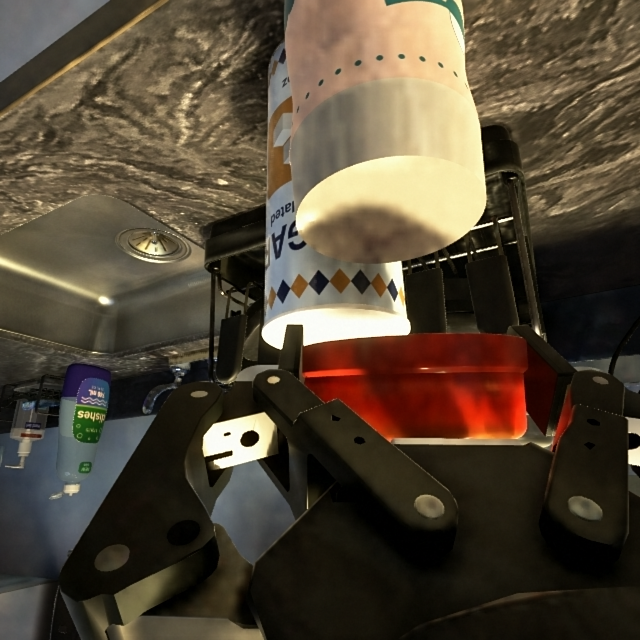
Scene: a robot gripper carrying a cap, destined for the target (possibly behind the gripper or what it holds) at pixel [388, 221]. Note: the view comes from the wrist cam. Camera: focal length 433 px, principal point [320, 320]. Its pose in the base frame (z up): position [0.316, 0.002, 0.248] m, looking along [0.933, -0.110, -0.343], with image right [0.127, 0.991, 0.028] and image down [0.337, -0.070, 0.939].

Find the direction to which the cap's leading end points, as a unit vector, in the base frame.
[-0.18, 0.04, -0.98]
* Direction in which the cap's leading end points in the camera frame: [-0.02, -0.99, 0.16]
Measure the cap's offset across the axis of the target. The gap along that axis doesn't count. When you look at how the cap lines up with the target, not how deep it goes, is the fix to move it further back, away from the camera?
No
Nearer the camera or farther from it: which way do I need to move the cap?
Nearer the camera.
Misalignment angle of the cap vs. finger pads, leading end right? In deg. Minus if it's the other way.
-1
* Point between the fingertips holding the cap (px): [399, 339]
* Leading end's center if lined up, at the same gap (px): [398, 326]
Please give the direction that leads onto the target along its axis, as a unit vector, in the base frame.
[0.00, 0.00, -1.00]
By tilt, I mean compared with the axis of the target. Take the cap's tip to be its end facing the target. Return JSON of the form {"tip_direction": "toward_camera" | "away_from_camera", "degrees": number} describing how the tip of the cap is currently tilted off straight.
{"tip_direction": "toward_camera", "degrees": 10}
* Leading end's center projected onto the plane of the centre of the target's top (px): [398, 252]
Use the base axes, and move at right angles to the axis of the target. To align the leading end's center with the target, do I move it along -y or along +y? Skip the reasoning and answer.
-y
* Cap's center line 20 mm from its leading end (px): [410, 403]
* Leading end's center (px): [407, 346]
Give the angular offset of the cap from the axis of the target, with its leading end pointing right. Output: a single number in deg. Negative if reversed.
3
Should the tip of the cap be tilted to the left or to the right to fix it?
The tip should be tilted to the left.
